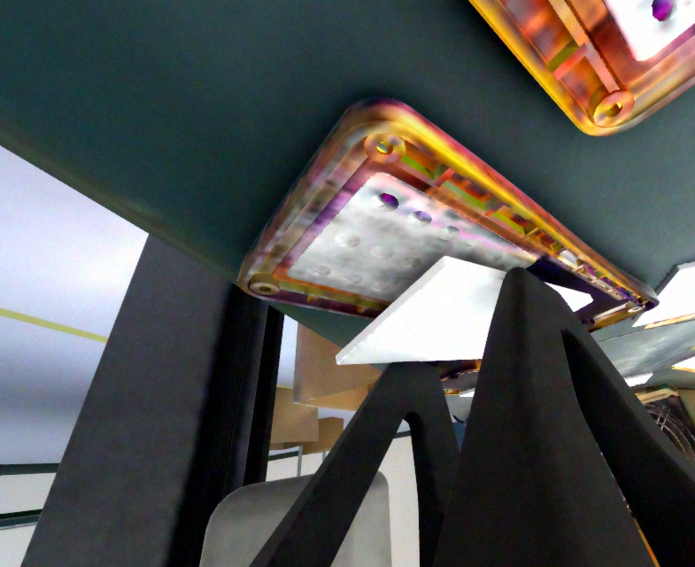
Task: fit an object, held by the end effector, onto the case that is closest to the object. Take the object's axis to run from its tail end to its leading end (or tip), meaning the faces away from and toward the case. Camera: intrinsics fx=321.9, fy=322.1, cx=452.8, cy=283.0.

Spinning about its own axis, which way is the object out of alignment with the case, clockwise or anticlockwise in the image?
It's out anticlockwise.

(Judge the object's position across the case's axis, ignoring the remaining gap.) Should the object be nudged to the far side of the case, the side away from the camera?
Yes

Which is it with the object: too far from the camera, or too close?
Too close to the camera, 7.8 mm.

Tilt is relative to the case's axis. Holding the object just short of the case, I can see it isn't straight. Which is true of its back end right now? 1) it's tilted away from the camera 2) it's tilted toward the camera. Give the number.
1

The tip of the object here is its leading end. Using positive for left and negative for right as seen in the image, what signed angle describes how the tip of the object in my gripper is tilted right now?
8°

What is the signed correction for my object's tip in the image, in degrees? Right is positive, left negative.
8°

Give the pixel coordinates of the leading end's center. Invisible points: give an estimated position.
[475, 321]

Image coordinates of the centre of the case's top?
[502, 301]

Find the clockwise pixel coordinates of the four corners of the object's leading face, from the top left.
[334, 355], [443, 253], [590, 293], [489, 352]

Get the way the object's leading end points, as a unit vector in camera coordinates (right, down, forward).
[-0.29, -0.84, 0.46]

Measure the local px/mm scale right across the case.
3.4

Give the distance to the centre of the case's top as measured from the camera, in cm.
9.5 cm

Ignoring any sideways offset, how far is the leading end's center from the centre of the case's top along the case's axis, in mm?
7.5 mm

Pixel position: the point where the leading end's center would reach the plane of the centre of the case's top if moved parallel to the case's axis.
[470, 296]
